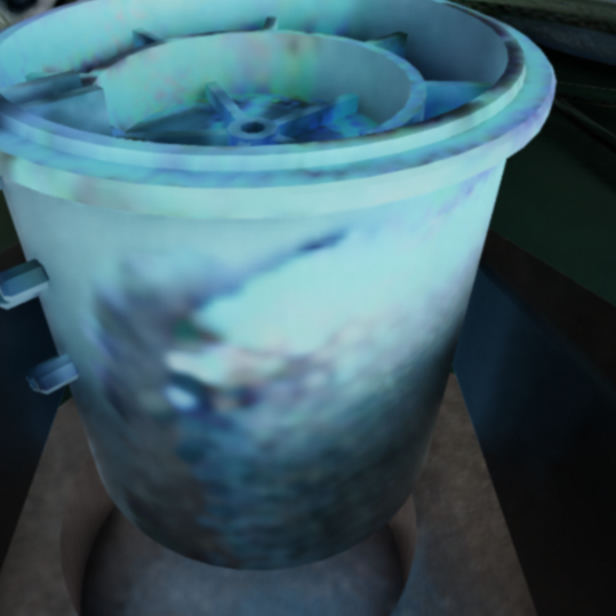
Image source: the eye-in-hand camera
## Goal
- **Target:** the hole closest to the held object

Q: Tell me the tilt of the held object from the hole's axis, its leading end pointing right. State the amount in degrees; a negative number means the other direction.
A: 0
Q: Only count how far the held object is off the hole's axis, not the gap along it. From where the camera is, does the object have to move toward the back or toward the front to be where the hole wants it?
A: front
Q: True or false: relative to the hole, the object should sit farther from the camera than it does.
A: False
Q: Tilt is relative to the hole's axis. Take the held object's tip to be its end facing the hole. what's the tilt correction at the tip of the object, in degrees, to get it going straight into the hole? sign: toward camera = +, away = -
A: +7°
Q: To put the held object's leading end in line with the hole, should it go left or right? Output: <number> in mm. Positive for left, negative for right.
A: 4.0
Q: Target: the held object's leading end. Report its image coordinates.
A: [261, 399]
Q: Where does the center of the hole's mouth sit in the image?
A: [239, 495]
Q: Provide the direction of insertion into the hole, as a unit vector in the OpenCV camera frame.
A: [0.01, 0.87, 0.50]
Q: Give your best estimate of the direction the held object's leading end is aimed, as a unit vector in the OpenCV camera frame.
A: [0.02, 0.80, 0.60]
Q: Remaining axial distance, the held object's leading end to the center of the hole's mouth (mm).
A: 16.9 mm
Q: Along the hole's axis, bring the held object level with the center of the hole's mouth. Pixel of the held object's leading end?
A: [263, 472]
